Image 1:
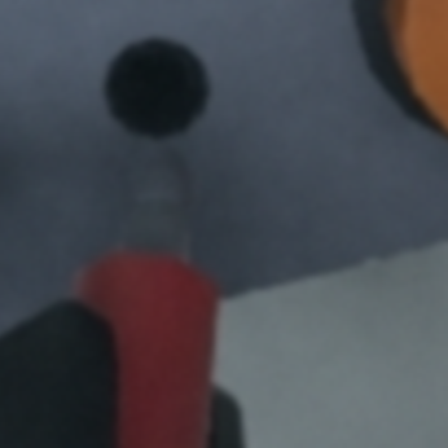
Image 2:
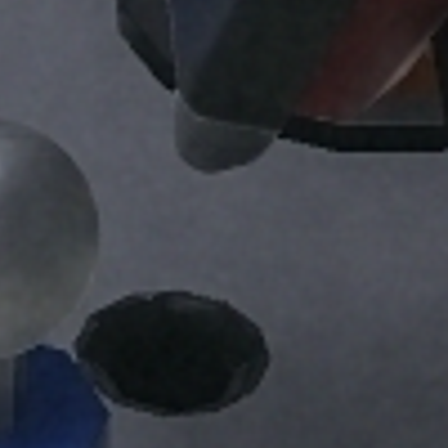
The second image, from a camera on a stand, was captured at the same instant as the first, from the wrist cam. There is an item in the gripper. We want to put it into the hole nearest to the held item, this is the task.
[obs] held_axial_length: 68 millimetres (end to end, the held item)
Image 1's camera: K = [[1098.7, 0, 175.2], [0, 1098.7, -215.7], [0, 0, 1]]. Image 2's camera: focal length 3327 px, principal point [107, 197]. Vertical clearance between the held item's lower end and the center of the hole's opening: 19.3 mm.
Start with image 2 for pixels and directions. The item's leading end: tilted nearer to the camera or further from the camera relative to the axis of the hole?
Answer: further

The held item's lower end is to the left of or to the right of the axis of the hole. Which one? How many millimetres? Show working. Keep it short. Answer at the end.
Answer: Leading end at [202, 145], hole at [171, 352]
Gap along the axis ≈ 19.3 mm
Pushed straight in, it lands at [190, 343]
Its miss has a component of 18.2 px to the right
Scale that way ≈ 12.81 px/mm
Offset = 18.2 / 12.81 = 1.4 mm
=> 1.4 mm right

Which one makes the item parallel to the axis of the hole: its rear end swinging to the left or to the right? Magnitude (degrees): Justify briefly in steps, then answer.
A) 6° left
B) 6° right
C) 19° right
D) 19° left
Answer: Leading end at [202, 145]
10 mm back along its center line: [253, 77]
If it were straight, that would be at [209, 35]
The difference has a component of 45.5 px to the right
At about 13.79 px/mm, that's 45.5 / 13.79 = 3.3 mm
Its rear end leans asin(3.3 / 10) = 19° that way, so its leading end points to the left
=> D
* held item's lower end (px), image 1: [166, 156]
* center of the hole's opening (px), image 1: [156, 88]
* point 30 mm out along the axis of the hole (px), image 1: [150, 195]
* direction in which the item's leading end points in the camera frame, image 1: [0.11, -0.58, 0.81]
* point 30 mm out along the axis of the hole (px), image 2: [190, 35]
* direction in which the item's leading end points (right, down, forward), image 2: [-0.34, 0.48, 0.81]
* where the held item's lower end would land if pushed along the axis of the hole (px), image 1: [168, 92]

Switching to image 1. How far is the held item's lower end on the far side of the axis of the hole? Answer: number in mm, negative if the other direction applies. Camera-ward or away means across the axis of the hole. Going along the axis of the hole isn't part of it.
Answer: 0.5
